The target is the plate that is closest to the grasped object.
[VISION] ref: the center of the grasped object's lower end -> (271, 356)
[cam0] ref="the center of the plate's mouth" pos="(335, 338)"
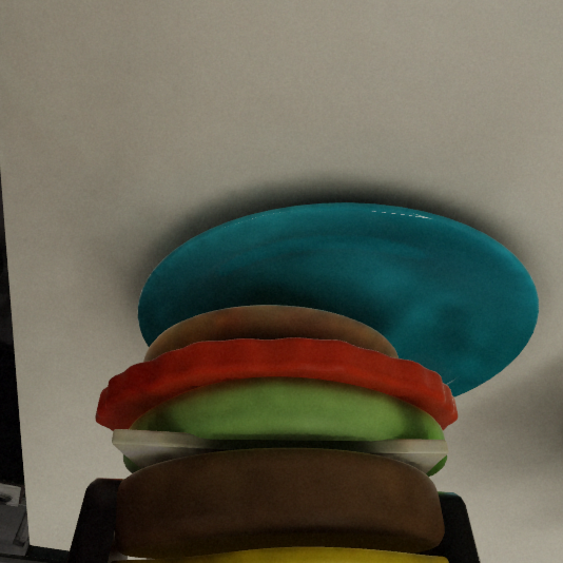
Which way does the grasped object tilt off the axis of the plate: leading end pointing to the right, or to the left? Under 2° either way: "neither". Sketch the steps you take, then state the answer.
Leading end at (271, 356)
30 mm back along its center line: (271, 492)
If it were straight, that would be at (258, 488)
The difference has a component of 11.4 px to the right
At about 4.75 px/mm, that's 11.4 / 4.75 = 2.4 mm
Its rear end leans asin(2.4 / 30) = 5° that way, so its leading end points to the left
Answer: Left
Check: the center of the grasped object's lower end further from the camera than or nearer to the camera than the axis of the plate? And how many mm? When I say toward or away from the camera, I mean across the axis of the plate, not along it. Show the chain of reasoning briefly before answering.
Leading end at (271, 356), plate at (335, 338)
Gap along the axis ≈ 8.0 mm
Pushed straight in, it lands at (274, 328)
Its miss has a component of 6.0 px nearer to the camera
Scale that way ≈ 1.99 px/mm
Offset = 6.0 / 1.99 = 3.0 mm
Answer: 3.0 mm nearer
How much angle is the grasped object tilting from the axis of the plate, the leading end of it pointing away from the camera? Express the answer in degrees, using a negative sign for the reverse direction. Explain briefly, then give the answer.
If it were straight, the grasped object would be seen about 62° from end-on
It's seen about 69° from end-on
Its rear end leans 69 - 62 = 7° further from the camera, so its leading end points nearer to the camera
Answer: -7
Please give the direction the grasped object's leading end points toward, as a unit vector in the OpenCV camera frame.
[-0.01, -0.80, 0.59]
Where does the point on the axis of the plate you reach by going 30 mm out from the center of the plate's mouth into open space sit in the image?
(335, 458)
